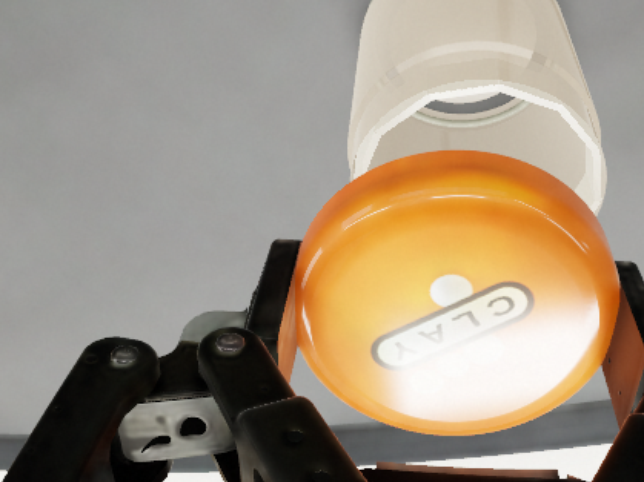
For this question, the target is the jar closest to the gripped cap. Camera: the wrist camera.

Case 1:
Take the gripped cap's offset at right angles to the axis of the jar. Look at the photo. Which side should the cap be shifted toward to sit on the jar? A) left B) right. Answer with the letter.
B
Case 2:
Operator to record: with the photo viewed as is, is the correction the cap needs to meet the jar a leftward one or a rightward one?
Rightward
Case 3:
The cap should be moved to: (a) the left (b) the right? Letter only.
b
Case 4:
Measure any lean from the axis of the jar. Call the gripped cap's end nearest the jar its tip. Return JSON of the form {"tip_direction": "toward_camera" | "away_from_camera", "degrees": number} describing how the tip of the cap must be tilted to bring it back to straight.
{"tip_direction": "toward_camera", "degrees": 8}
